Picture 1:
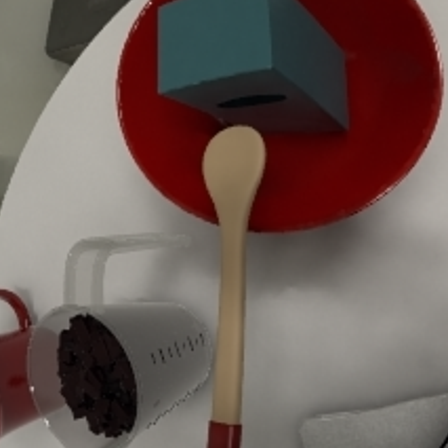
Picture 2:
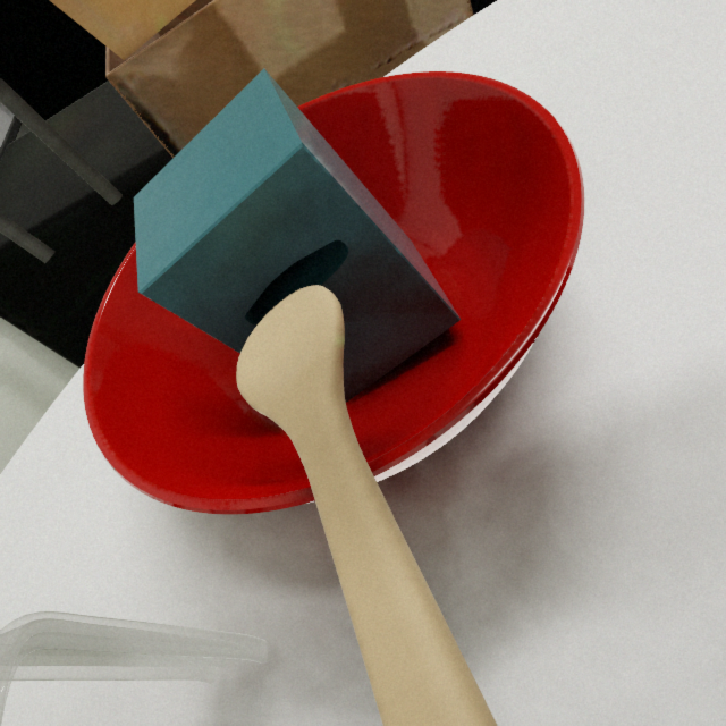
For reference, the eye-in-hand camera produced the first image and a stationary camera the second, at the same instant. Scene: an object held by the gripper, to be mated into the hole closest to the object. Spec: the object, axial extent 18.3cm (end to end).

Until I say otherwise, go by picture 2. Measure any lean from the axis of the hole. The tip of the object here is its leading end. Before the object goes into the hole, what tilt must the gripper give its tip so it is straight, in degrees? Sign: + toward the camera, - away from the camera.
+12°
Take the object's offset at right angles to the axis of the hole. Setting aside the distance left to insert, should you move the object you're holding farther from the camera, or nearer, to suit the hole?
Farther
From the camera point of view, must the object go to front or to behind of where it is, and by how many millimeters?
To behind, 6 mm
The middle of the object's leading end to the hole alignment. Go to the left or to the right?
right
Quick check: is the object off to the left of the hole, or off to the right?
It's off to the left.
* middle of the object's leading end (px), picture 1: (232, 128)
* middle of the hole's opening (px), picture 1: (250, 101)
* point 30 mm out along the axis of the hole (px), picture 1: (250, 165)
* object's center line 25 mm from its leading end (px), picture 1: (233, 182)
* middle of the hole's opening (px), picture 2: (295, 284)
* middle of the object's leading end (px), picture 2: (275, 312)
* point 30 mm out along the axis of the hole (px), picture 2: (323, 363)
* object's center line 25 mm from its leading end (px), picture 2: (297, 369)
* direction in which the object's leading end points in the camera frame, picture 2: [-0.31, -0.53, 0.79]
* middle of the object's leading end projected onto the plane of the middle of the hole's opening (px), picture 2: (263, 274)
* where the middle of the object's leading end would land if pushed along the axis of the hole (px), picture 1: (231, 96)
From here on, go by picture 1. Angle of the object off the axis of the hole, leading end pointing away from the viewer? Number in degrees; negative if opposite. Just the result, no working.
13
